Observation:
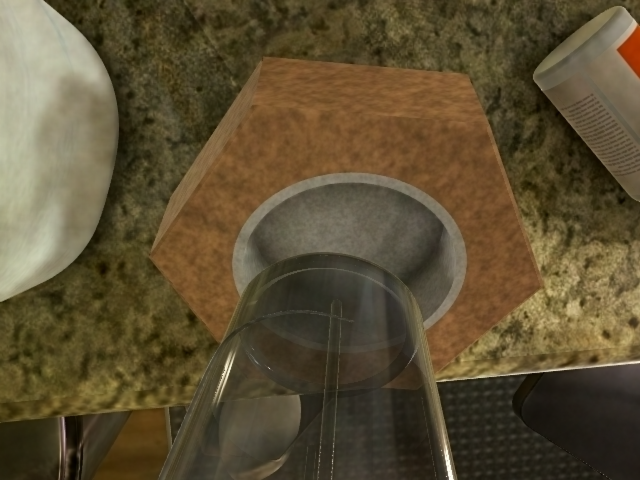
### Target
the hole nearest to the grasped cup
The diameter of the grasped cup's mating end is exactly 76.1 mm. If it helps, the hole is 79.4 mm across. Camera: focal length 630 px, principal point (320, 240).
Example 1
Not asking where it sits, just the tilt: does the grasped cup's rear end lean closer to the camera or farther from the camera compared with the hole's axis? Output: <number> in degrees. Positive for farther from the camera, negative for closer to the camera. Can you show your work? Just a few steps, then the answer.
Leading end at (328, 323)
50 mm back along its center line: (319, 428)
If it were straight, that would be at (328, 433)
The difference has a component of 4.8 px closer to the camera
At about 1.9 px/mm, that's 4.8 / 1.9 = 2.5 mm
Its rear end leans asin(2.5 / 50) = 3° that way, so its leading end points farther from the camera
Answer: -3
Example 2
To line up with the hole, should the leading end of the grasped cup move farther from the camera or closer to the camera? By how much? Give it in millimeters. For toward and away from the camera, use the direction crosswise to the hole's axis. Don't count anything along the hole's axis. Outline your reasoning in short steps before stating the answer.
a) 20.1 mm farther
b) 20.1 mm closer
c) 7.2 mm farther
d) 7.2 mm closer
Leading end at (328, 323), hole at (348, 272)
Gap along the axis ≈ 6.5 mm
Pushed straight in, it lands at (328, 311)
Its miss has a component of 38.9 px farther from the camera
Scale that way ≈ 1.94 px/mm
Offset = 38.9 / 1.94 = 20.1 mm
Answer: b
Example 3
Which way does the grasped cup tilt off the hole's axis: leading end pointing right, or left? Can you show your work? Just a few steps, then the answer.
Leading end at (328, 323)
50 mm back along its center line: (319, 428)
If it were straight, that would be at (328, 433)
The difference has a component of 9.0 px left
At about 3.1 px/mm, that's 9.0 / 3.1 = 2.9 mm
Its rear end leans asin(2.9 / 50) = 3° that way, so its leading end points right
Answer: right
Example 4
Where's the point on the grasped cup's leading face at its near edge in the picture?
(326, 249)
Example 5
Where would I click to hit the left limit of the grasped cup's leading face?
(239, 321)
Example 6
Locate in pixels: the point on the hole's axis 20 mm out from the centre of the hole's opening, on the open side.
(350, 309)
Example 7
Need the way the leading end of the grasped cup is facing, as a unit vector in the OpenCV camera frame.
[0.07, -0.56, 0.82]
